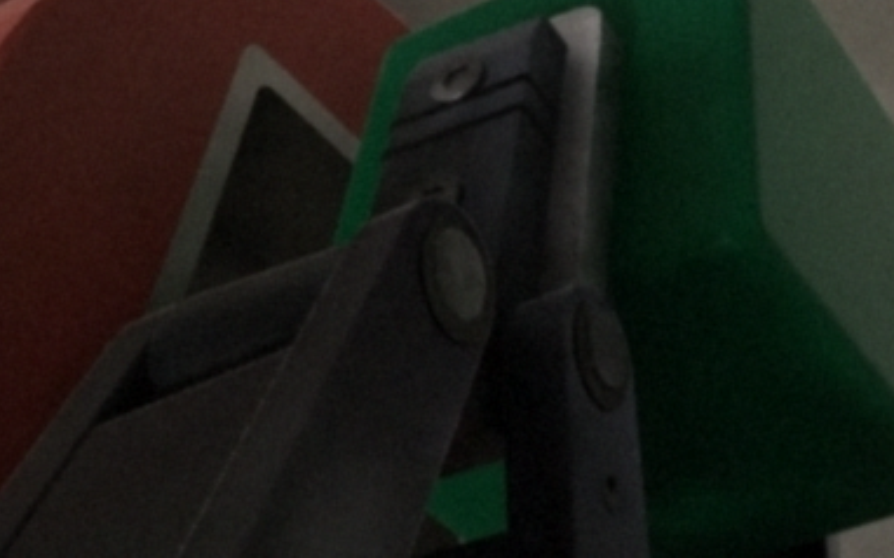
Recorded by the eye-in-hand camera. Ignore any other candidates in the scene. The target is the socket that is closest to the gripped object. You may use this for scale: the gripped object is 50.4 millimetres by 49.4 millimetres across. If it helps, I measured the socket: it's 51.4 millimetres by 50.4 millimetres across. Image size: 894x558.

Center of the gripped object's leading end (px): [464, 317]
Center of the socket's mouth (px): [346, 366]
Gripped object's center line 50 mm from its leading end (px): [842, 173]
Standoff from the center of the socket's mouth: 13.8 mm
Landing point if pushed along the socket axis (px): [370, 353]
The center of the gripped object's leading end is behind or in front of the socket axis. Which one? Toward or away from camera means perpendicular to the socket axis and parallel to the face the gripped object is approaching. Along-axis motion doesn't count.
Behind
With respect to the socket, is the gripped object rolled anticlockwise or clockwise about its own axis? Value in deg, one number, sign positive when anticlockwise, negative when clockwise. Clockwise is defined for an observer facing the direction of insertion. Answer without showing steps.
-1
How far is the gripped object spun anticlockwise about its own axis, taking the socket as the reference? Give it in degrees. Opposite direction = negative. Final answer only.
-1
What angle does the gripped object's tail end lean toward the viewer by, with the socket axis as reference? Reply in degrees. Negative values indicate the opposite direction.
0
